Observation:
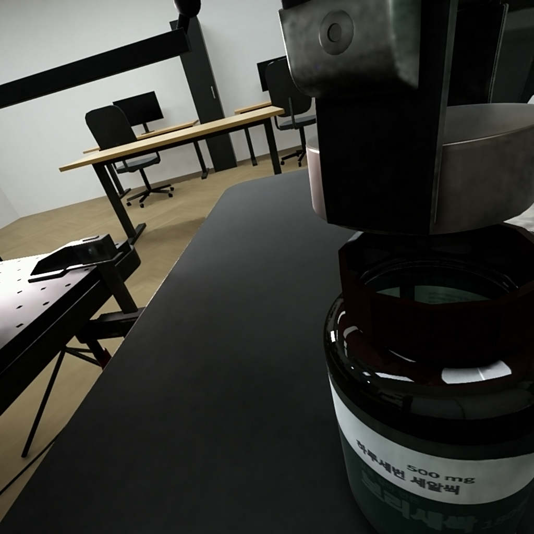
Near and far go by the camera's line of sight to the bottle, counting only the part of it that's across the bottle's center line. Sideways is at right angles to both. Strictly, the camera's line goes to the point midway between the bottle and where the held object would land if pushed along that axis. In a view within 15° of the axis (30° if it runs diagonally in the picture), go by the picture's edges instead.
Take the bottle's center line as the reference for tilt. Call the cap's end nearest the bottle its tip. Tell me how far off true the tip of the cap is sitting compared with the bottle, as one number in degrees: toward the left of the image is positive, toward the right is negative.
3°

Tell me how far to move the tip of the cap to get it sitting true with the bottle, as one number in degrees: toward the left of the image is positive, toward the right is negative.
-3°

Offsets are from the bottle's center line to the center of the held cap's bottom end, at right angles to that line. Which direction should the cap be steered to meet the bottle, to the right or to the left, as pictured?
It should be steered to the right.

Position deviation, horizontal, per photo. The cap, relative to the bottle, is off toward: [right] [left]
Left

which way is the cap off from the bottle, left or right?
left

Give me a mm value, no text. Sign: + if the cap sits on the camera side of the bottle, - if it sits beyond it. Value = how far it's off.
-13

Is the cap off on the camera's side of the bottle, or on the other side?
the other side
